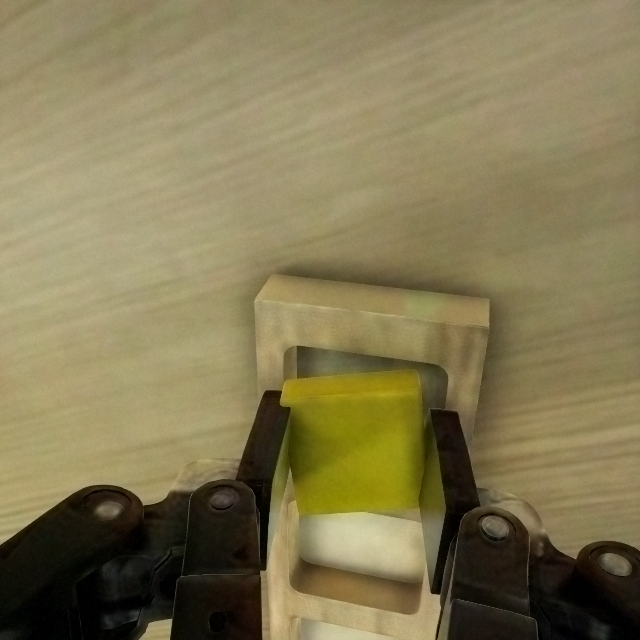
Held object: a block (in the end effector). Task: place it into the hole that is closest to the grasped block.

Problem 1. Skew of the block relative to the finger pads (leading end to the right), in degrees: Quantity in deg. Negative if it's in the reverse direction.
0
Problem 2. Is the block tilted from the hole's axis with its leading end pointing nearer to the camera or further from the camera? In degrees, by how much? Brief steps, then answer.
Leading end at [357, 431]
10 mm back along its center line: [356, 454]
If it were straight, that would be at [349, 458]
The difference has a component of 5.3 px nearer to the camera
At about 3.27 px/mm, that's 5.3 / 3.27 = 1.6 mm
Its tail end leans asin(1.6 / 10) = 9° that way, so its leading end points further from the camera
So: 9 degrees further
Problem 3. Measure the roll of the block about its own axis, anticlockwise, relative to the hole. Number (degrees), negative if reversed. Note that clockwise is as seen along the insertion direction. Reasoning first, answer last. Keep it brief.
Across its leading end, its midline runs from [293, 436] to [422, 426]
Matched to the hole, that would run from [292, 427] to [422, 435]
So it's rolled about 9° anticlockwise
So: 9
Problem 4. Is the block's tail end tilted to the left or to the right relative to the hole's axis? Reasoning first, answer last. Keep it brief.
Leading end at [357, 431]
10 mm back along its center line: [356, 454]
If it were straight, that would be at [349, 458]
The difference has a component of 6.0 px to the right
At about 4.38 px/mm, that's 6.0 / 4.38 = 1.4 mm
Its tail end leans asin(1.4 / 10) = 8° that way, so its leading end points to the left
So: Right
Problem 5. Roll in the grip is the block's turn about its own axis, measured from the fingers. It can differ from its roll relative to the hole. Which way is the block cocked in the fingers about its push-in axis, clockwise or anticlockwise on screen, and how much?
anticlockwise, 12°
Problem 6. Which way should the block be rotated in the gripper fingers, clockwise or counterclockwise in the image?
Clockwise
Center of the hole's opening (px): [361, 420]
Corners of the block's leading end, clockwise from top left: [283, 378], [417, 366], [426, 481], [302, 489]
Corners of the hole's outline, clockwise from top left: [282, 343], [450, 366], [434, 492], [285, 466]
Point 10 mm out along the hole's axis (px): [353, 446]
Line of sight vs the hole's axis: 39 degrees
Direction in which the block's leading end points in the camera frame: [0.06, -0.38, 0.92]
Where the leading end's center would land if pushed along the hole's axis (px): [360, 419]
